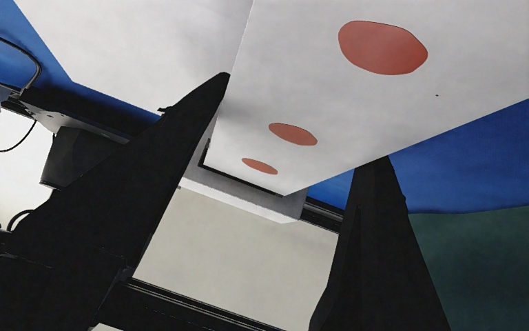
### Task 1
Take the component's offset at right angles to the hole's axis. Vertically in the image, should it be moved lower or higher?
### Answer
Higher

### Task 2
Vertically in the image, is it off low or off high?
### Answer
Low

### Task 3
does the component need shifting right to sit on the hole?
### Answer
no
